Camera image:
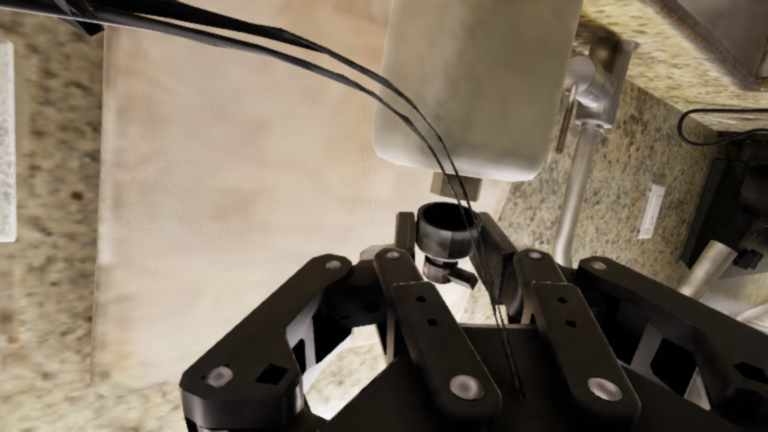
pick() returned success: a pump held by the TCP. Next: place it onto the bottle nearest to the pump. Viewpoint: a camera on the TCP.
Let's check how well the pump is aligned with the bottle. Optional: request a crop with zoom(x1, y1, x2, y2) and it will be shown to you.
zoom(350, 180, 510, 340)
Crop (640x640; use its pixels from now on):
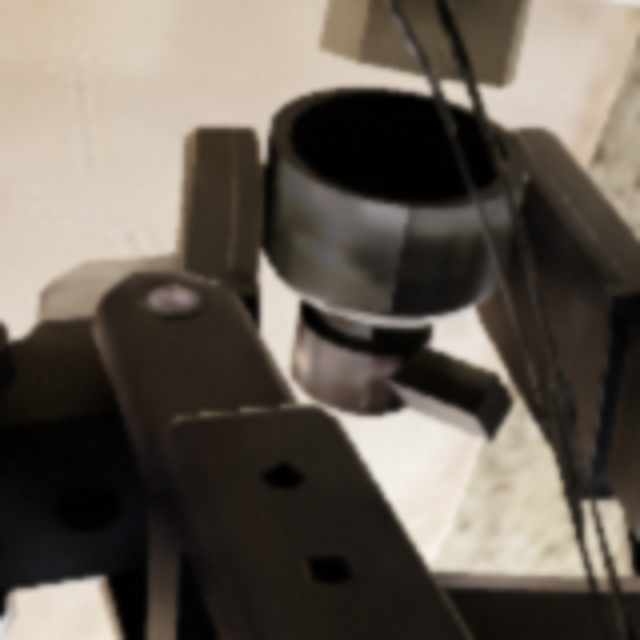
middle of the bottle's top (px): (416, 66)
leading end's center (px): (398, 138)
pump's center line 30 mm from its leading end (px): (355, 373)
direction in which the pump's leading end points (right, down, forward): [0.07, -0.85, -0.53]
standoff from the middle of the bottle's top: 7.0 mm
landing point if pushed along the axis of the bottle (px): (412, 69)
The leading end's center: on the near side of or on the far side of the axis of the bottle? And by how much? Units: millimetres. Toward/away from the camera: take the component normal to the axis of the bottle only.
Hard to tell from this view: probably between 10.0 mm to the near side and 9.0 mm to the far side. A closer look or another angle would help.
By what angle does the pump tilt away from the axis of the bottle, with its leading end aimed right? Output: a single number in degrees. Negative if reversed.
-1
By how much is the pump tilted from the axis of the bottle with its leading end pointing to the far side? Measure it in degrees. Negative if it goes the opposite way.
-23
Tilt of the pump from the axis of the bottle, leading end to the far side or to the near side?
near side
